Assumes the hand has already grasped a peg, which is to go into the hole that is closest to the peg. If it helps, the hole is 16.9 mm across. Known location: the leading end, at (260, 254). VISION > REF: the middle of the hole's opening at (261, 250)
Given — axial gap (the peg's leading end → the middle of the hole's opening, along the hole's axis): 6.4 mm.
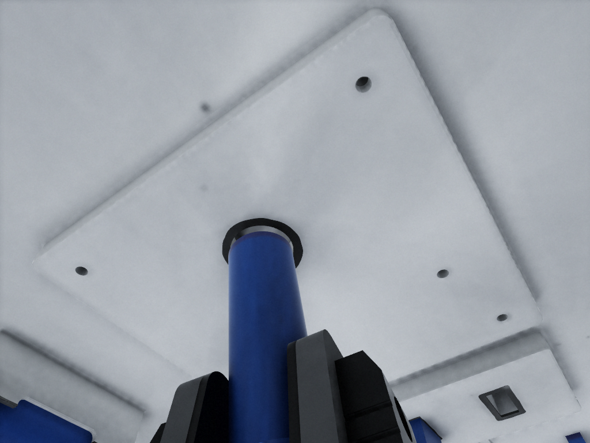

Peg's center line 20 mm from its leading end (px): (266, 317)
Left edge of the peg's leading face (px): (228, 254)
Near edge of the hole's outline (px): (263, 225)
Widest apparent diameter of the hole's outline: 63 px
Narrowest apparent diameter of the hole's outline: 48 px
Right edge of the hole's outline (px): (293, 252)
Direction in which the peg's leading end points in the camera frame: [-0.13, -0.62, 0.78]
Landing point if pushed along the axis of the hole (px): (261, 238)
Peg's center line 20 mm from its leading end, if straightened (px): (256, 315)

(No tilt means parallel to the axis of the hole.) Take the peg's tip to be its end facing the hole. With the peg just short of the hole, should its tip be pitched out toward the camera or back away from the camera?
Back away from the camera

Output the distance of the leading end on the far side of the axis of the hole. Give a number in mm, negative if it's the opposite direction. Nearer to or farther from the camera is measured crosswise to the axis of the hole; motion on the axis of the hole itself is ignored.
-4.2

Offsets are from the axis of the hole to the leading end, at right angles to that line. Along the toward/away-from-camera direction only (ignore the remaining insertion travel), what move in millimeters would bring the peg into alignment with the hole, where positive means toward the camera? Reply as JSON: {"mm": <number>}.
{"mm": -4.2}

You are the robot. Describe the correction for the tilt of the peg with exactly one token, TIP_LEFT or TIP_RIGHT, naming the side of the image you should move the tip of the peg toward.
TIP_RIGHT
